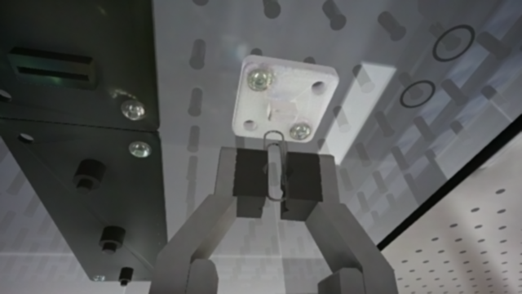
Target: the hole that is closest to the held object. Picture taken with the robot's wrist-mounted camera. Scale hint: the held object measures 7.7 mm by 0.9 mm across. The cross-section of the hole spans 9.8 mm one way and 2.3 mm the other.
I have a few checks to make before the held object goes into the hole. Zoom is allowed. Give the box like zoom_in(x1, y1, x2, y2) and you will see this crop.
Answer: zoom_in(210, 60, 360, 210)
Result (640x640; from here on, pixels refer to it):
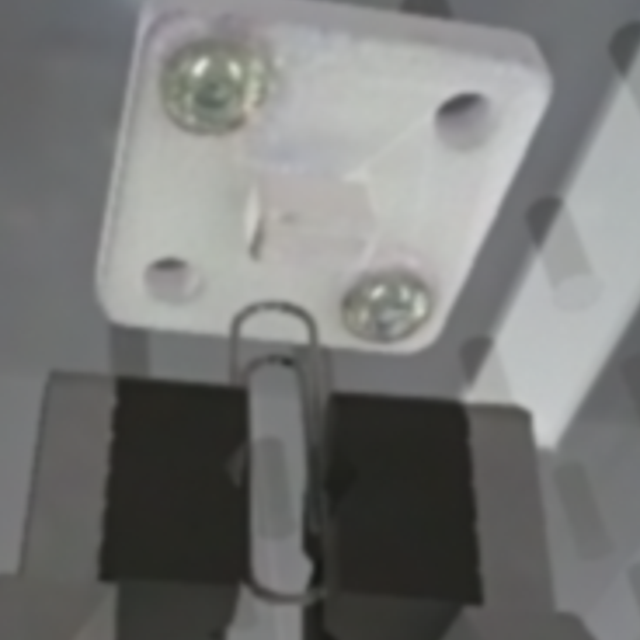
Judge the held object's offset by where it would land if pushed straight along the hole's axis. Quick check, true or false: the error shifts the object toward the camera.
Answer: True
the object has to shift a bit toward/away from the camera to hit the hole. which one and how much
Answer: away, 5 mm
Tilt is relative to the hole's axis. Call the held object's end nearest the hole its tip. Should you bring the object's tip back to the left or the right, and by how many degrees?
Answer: The left, 4°
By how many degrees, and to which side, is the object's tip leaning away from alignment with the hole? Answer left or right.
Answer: 4 degrees, right
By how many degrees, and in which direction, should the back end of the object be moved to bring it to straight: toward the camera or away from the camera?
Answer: 8°, away from the camera
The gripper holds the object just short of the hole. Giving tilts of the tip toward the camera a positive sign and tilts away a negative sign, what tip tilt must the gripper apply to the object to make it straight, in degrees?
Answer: +8°
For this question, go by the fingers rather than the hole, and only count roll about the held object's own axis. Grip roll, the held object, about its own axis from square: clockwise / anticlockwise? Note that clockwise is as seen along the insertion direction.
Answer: anticlockwise
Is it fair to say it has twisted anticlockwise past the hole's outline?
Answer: Yes
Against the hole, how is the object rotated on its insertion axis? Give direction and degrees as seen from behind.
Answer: Anticlockwise 12°
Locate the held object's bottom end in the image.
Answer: [273, 302]
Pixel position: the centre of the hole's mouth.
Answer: [315, 243]
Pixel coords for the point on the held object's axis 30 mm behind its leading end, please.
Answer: [280, 554]
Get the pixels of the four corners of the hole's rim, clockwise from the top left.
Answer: [270, 228], [365, 239], [358, 256], [265, 246]
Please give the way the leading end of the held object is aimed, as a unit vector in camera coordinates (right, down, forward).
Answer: [0.02, -0.64, 0.77]
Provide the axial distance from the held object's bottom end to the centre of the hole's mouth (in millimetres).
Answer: 13 mm
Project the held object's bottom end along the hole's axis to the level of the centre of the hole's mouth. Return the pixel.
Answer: [260, 212]
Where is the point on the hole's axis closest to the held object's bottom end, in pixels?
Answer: [331, 332]
